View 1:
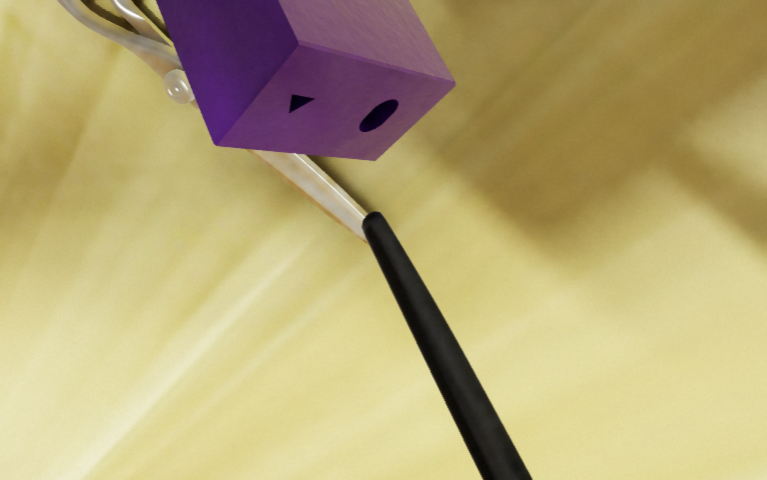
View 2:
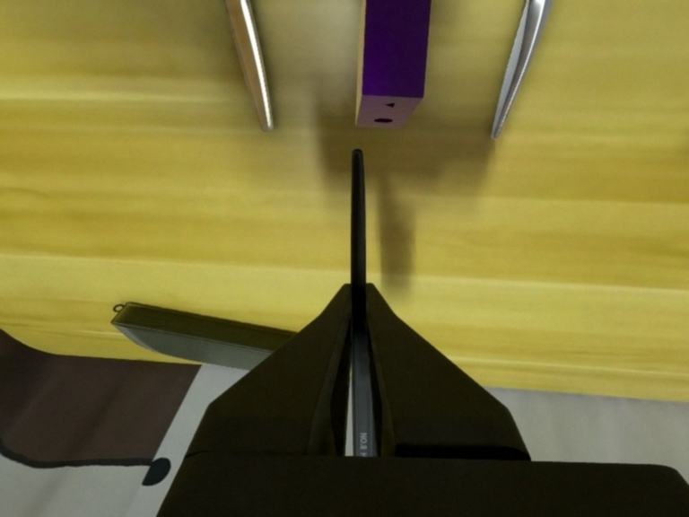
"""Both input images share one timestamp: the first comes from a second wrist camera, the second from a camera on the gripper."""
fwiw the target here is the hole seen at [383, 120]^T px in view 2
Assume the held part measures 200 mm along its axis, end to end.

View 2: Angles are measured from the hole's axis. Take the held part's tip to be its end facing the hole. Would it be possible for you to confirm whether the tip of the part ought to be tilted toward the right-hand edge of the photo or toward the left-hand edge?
It ought to be tilted toward the right-hand edge.
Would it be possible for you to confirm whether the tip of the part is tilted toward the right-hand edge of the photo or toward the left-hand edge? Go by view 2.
It is tilted toward the left-hand edge.
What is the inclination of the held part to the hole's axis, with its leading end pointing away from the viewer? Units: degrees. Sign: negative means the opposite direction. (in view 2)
1
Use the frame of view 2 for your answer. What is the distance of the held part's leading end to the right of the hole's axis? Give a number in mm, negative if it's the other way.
-9.8
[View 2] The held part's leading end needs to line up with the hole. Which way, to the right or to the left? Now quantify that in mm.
9.8 mm right
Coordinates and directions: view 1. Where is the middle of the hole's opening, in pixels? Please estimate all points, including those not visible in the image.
(378, 116)
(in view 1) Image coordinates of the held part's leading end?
(368, 215)
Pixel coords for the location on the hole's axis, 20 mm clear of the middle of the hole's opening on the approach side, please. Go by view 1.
(437, 230)
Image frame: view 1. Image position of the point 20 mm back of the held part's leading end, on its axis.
(429, 330)
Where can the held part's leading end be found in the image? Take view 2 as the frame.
(357, 148)
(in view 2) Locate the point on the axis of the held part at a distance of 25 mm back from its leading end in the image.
(358, 211)
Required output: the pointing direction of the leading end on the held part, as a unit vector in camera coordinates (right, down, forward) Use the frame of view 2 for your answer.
[-0.02, -0.99, -0.14]
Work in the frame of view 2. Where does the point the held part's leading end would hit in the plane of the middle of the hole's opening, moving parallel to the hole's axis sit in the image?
(358, 119)
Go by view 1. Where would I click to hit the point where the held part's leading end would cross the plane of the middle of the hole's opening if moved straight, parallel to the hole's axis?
(340, 155)
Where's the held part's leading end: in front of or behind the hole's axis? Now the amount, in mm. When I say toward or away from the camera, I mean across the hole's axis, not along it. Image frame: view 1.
5.8 mm behind
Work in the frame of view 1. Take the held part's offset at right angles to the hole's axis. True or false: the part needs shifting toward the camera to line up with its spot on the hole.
True
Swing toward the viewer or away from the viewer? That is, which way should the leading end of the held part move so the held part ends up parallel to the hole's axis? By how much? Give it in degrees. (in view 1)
3° toward
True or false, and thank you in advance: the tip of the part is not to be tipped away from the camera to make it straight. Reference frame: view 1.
True
